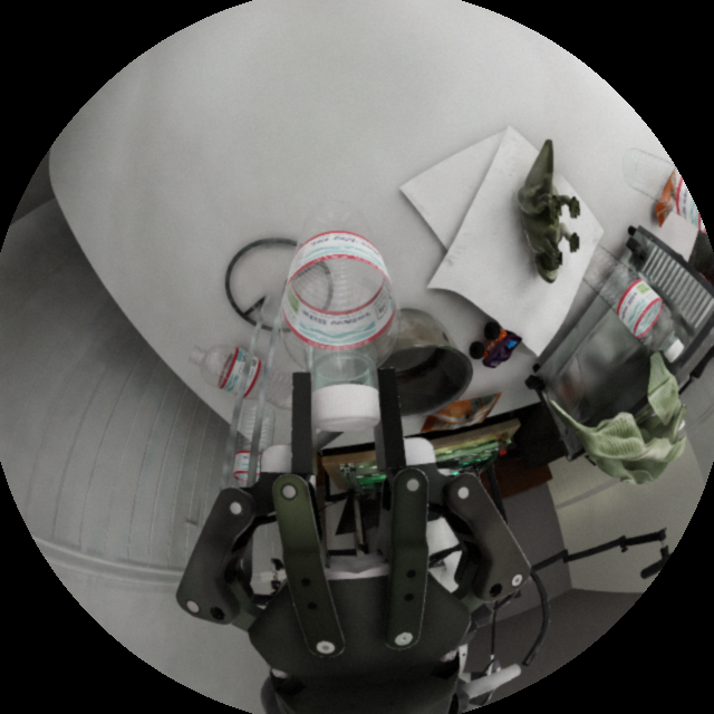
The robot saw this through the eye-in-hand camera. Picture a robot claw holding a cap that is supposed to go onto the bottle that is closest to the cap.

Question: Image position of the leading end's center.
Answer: (344, 397)

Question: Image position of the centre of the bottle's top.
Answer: (343, 376)

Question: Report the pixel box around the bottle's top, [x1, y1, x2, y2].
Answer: [309, 352, 376, 395]

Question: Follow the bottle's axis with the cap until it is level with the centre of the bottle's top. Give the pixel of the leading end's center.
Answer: (343, 376)

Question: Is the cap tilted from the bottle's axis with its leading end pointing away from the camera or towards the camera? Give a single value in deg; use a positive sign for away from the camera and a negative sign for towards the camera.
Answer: -14

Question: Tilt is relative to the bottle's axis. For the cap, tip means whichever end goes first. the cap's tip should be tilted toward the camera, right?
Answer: no

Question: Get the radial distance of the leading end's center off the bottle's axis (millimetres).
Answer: 0.2 mm
